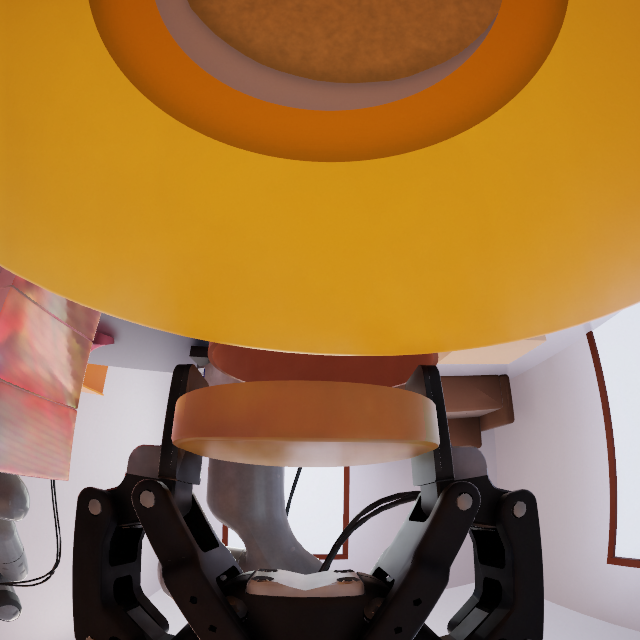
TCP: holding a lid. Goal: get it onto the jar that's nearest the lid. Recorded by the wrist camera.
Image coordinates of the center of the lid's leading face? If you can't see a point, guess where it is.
(305, 422)
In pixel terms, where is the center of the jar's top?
(322, 370)
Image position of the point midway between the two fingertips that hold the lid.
(305, 355)
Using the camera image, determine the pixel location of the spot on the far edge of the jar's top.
(320, 394)
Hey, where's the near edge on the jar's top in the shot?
(328, 320)
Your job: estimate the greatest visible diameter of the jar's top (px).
231 px
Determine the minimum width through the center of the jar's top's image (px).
74 px
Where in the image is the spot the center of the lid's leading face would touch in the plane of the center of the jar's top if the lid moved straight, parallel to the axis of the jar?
(307, 369)
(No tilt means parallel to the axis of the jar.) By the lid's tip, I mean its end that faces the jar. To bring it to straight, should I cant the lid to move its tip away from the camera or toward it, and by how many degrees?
Tip toward the camera, 5°
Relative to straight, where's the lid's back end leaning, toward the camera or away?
It's leaning toward the camera.
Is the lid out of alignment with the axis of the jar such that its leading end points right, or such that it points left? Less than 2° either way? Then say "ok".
ok
